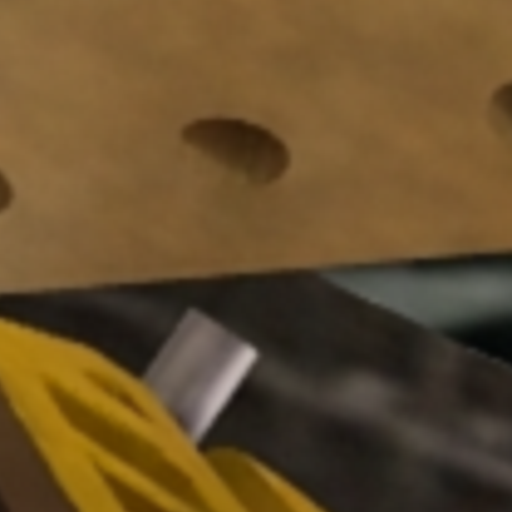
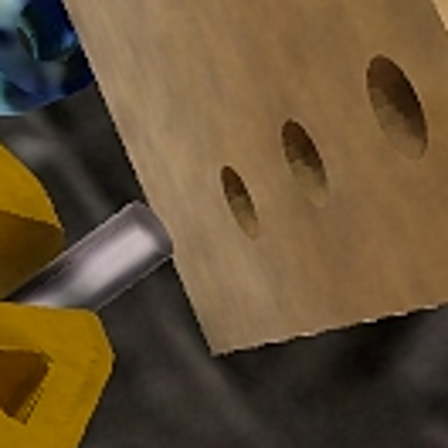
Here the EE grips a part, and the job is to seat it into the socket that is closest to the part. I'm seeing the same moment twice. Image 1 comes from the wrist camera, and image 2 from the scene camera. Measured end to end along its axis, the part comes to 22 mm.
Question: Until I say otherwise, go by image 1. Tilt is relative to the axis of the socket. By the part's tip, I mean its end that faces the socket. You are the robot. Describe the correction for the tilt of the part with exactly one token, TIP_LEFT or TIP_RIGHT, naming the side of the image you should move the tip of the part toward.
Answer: TIP_LEFT
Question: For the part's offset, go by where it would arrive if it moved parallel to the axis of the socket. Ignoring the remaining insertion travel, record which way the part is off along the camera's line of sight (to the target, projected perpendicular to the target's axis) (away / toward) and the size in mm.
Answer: Toward, 1 mm
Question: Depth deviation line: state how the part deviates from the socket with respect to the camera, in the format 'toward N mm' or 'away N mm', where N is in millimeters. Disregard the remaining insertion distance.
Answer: toward 1 mm
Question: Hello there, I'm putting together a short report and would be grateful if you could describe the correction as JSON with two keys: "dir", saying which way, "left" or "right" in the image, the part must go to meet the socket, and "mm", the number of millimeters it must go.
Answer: {"dir": "left", "mm": 2}
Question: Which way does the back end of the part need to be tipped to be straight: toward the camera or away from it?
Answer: The back end needs to be tipped toward the camera.
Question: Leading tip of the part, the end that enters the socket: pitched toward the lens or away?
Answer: Toward the lens
